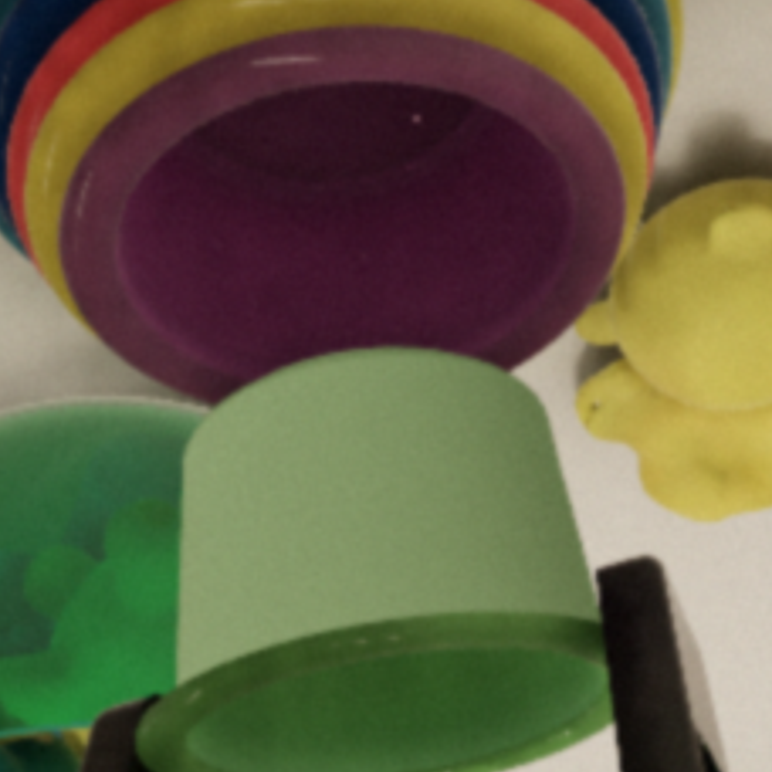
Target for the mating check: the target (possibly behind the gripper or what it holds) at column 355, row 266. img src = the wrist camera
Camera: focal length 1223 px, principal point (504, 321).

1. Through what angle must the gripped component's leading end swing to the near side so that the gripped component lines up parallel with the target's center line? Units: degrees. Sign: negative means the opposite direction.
-4
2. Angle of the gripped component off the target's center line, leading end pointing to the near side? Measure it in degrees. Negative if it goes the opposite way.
4
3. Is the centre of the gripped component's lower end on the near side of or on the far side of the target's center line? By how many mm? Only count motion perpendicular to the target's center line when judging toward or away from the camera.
far side, 30 mm
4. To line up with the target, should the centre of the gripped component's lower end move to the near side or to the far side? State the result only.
near side
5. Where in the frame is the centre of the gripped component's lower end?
(368, 436)
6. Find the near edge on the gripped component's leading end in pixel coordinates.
(355, 340)
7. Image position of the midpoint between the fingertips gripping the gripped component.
(399, 654)
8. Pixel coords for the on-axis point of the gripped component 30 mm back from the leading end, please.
(396, 671)
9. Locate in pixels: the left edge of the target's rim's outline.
(115, 295)
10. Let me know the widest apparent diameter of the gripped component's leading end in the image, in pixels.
346 px
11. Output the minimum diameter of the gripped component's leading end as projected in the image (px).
172 px
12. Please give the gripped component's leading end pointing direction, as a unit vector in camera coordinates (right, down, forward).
[-0.16, -0.81, 0.56]
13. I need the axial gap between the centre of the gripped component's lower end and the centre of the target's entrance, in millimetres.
2 mm
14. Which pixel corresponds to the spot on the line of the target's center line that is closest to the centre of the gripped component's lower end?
(357, 278)
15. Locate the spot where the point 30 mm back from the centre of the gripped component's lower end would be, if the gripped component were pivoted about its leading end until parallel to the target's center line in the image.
(396, 665)
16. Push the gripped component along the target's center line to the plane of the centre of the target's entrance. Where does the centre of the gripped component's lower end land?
(367, 425)
